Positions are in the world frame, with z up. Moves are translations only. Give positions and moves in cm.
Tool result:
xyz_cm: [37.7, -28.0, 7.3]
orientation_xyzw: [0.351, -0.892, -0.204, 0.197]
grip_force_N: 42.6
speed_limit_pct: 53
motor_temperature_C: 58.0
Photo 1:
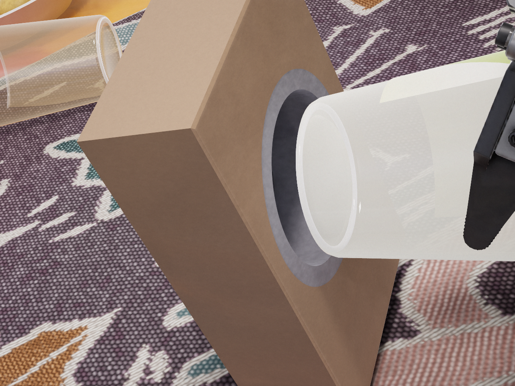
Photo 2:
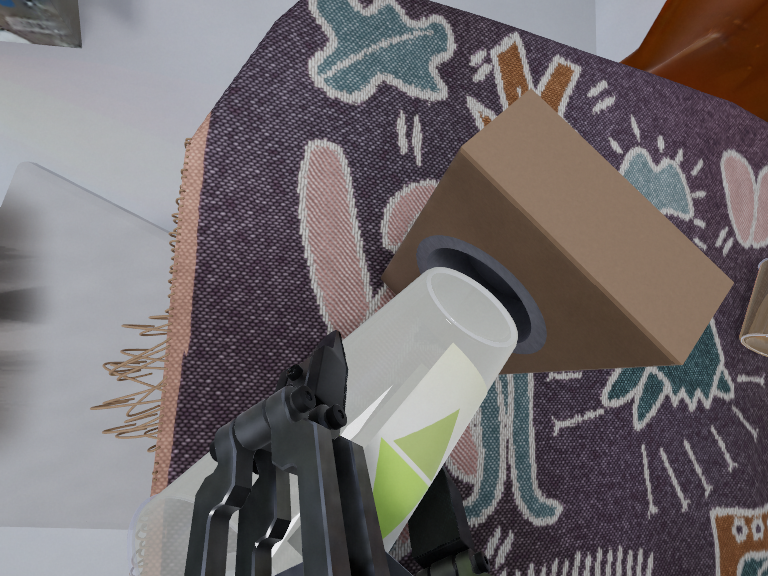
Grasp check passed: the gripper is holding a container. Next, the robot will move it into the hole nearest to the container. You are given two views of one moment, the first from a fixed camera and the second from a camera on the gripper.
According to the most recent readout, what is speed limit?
53%

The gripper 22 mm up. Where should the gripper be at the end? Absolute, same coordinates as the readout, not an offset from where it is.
[37.7, -28.0, 9.5]
